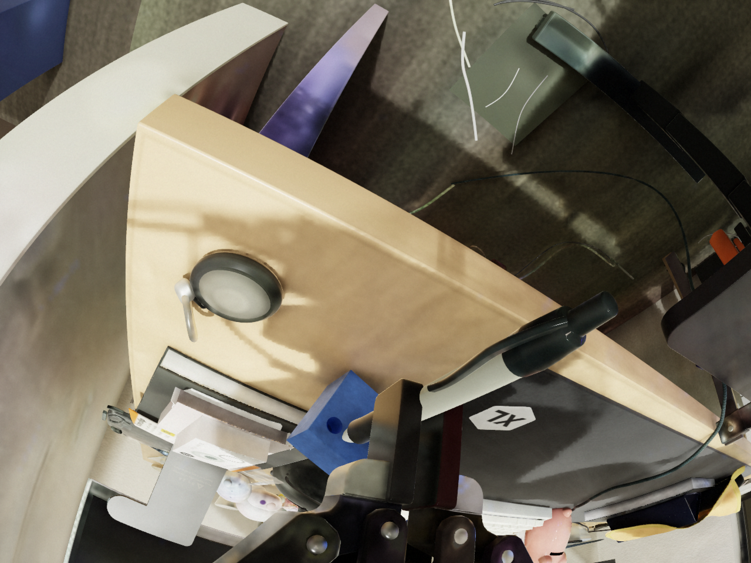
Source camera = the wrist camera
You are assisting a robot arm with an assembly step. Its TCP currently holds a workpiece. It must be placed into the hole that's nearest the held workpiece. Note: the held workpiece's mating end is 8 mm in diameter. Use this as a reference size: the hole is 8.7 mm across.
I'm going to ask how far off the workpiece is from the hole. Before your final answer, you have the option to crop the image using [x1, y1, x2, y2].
[290, 390, 390, 490]
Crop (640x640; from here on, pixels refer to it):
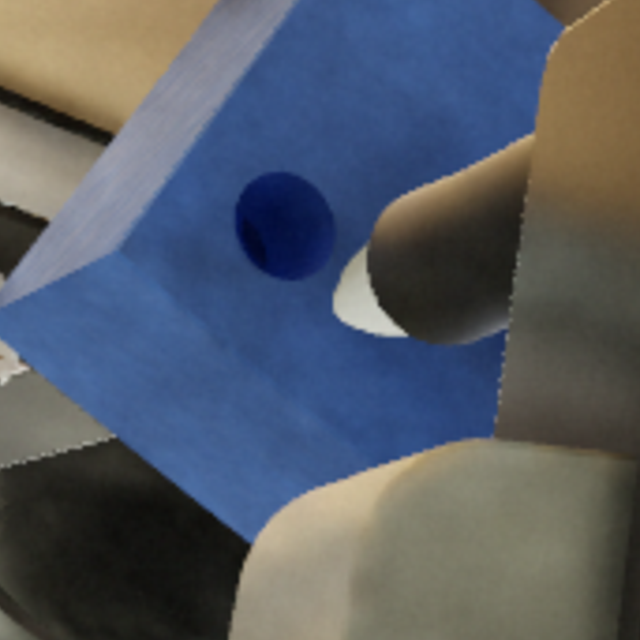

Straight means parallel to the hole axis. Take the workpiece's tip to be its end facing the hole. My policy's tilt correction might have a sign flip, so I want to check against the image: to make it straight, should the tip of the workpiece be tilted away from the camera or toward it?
The tip should be tilted toward the camera.

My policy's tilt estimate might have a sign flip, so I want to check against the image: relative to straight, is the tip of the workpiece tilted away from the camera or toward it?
The tip is tilted away from the camera.

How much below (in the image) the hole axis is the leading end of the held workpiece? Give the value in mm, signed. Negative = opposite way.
7.6

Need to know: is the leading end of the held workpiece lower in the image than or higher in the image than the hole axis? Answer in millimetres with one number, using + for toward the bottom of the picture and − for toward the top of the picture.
7.6

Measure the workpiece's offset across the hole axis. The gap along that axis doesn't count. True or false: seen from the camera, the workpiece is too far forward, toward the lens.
False

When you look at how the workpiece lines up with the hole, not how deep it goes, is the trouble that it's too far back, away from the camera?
Yes

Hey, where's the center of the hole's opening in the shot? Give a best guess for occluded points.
(285, 225)

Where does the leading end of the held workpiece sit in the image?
(355, 302)

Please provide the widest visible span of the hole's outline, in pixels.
113

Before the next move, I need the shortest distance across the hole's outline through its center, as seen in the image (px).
97

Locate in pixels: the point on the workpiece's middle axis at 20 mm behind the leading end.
(455, 261)

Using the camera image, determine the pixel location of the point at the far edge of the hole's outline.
(329, 207)

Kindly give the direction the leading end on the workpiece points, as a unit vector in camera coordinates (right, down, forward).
[-0.41, 0.49, 0.77]

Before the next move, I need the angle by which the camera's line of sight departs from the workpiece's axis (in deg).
22

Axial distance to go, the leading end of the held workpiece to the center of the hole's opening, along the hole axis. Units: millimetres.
3.2 mm

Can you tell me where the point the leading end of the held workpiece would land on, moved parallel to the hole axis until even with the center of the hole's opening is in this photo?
(335, 311)

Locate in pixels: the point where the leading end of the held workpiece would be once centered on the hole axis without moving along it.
(305, 216)
